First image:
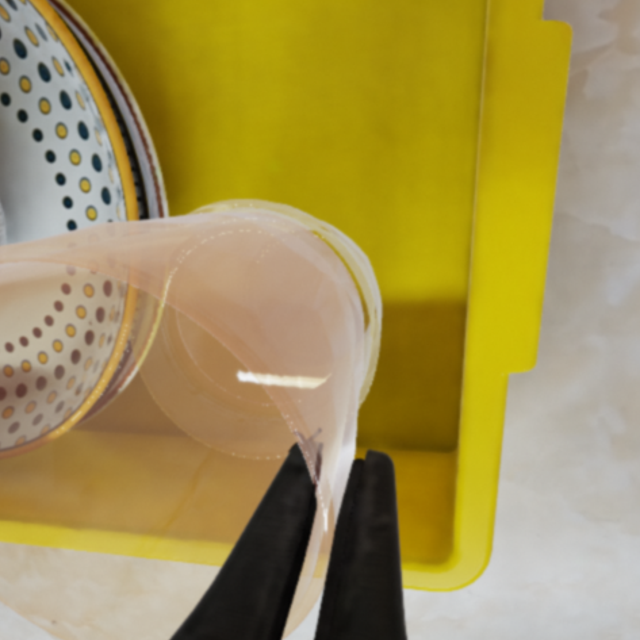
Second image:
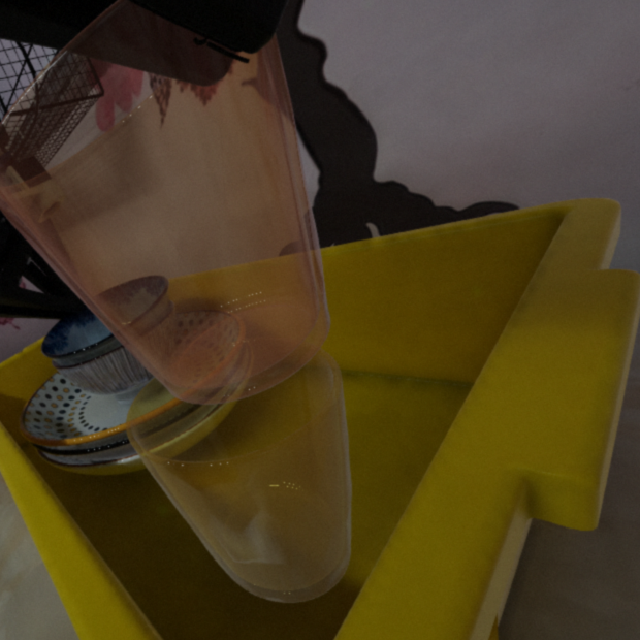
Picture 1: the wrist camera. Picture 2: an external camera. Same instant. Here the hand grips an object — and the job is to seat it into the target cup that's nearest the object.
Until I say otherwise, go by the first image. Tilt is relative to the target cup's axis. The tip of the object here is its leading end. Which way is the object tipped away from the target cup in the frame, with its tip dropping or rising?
rising

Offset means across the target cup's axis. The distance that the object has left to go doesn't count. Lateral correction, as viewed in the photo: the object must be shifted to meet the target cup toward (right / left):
Left

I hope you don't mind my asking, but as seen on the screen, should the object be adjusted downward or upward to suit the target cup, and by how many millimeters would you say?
Downward, 8 mm

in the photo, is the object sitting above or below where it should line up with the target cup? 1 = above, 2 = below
1

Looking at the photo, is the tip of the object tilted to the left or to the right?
To the right.
